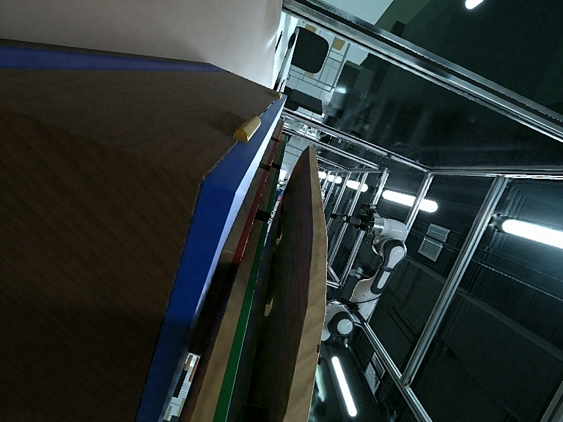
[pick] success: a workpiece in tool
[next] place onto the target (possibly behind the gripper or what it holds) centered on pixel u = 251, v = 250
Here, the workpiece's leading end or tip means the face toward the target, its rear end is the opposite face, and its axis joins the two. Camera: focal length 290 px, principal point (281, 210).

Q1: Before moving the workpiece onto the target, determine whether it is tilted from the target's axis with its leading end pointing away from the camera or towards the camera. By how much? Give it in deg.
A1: away, 0.3°

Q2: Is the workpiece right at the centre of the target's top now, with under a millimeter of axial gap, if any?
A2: no
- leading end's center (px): (274, 260)
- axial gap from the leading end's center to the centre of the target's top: 17.6 mm
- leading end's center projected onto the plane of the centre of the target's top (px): (250, 252)

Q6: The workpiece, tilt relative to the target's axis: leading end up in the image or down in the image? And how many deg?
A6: up, 0.6°
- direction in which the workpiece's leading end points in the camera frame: [-0.93, -0.36, -0.10]
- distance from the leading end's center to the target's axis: 4.6 mm
